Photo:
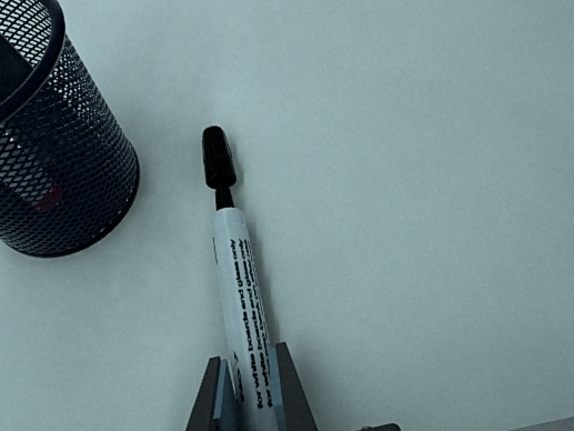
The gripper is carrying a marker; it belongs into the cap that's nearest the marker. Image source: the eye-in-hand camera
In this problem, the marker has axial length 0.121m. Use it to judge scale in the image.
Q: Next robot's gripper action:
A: It's lined up and straight, so push it straight in.
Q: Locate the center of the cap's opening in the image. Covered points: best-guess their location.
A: (221, 181)
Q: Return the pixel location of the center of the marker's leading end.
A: (221, 181)
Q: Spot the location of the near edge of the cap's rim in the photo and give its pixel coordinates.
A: (220, 174)
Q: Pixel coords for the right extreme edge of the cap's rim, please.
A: (235, 179)
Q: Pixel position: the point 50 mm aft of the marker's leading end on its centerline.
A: (237, 275)
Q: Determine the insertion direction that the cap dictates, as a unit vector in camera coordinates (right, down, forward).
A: [-0.18, -0.83, 0.53]
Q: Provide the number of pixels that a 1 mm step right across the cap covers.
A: 2.0
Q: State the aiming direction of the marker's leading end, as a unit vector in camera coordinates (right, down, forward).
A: [-0.17, -0.82, 0.55]
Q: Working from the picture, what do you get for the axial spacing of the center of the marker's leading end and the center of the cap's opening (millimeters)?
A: 0.9 mm
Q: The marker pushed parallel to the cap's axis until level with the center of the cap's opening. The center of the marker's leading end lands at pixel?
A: (220, 180)
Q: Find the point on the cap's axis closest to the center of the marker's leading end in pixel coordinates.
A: (222, 183)
